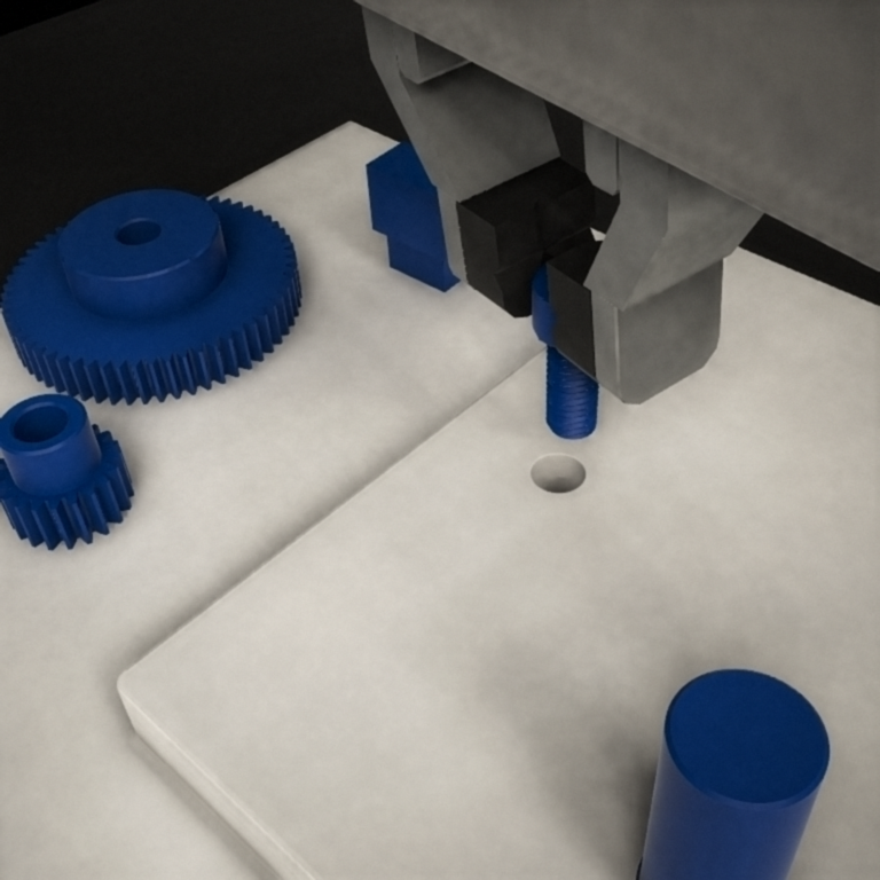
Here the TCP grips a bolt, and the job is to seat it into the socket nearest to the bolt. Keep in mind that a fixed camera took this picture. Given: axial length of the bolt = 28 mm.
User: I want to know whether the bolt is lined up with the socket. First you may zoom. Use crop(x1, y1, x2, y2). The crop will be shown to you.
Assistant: crop(470, 300, 690, 520)
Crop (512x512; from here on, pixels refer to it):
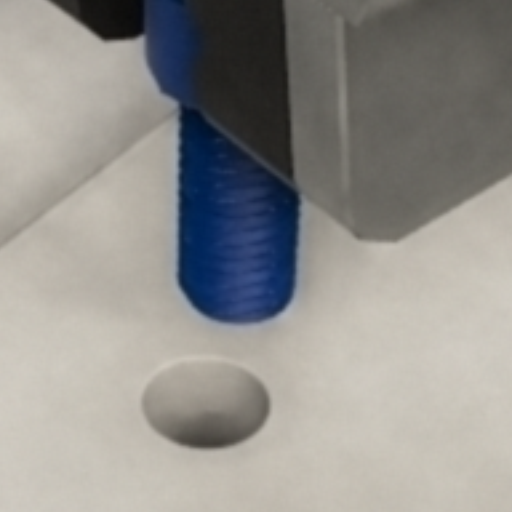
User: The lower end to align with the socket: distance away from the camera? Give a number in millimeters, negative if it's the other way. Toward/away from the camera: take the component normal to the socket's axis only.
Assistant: -0.3
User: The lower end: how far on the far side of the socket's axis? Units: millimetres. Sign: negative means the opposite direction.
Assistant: 0.3
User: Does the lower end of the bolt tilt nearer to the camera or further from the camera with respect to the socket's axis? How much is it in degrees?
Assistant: further, 1°
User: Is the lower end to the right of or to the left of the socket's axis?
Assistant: right
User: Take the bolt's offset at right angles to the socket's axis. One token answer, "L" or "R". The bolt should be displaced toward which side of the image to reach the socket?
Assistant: L
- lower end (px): (236, 283)
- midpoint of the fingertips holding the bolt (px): (251, 63)
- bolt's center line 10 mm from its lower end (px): (240, 176)
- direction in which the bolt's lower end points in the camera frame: [0.06, 0.70, 0.71]
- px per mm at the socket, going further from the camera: 9.9
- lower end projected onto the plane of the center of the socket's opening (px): (231, 398)
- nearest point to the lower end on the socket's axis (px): (209, 286)
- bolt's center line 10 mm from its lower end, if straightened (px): (241, 174)
